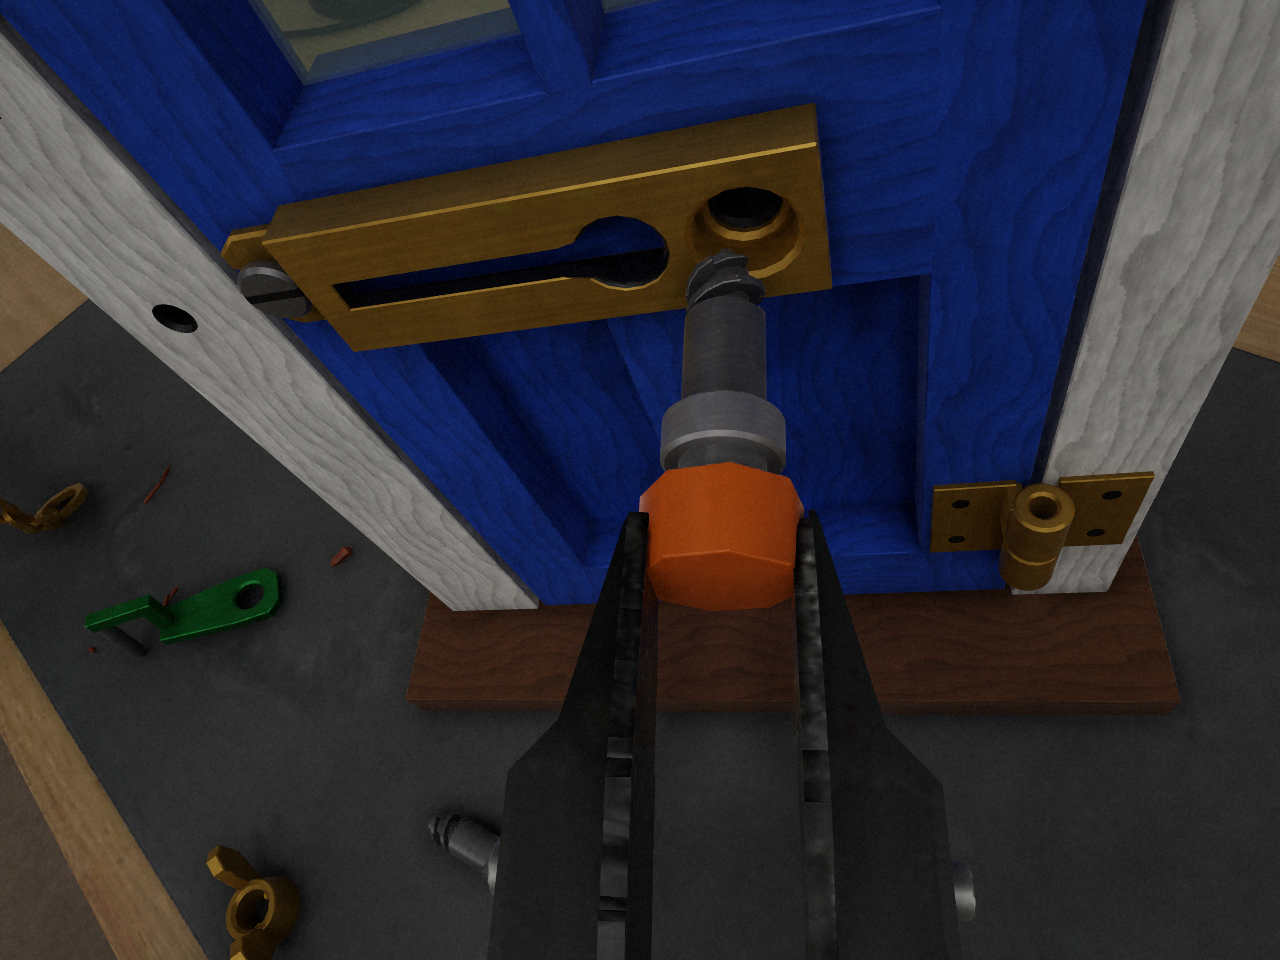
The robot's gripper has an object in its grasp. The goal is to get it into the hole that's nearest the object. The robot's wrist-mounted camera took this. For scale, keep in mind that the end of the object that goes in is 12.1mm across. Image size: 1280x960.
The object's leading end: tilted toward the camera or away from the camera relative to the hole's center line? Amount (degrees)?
toward, 4°

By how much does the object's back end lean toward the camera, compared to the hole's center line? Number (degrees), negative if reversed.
-4

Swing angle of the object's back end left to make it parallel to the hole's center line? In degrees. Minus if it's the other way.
0

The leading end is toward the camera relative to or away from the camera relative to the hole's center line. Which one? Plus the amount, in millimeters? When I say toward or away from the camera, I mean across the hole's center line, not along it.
toward, 3 mm

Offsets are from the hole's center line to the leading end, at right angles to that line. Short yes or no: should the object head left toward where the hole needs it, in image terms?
No

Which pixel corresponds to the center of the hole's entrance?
(744, 234)

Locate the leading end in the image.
(726, 252)

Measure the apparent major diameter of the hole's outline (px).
109 px

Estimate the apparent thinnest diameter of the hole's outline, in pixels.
83 px

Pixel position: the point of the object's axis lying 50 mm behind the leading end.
(720, 546)

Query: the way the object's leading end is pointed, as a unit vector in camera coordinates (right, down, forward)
[0.06, -0.89, 0.46]

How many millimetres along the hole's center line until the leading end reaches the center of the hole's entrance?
7 mm

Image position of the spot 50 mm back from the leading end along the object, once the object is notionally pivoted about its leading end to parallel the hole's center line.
(717, 535)

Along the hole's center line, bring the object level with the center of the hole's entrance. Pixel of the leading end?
(727, 221)
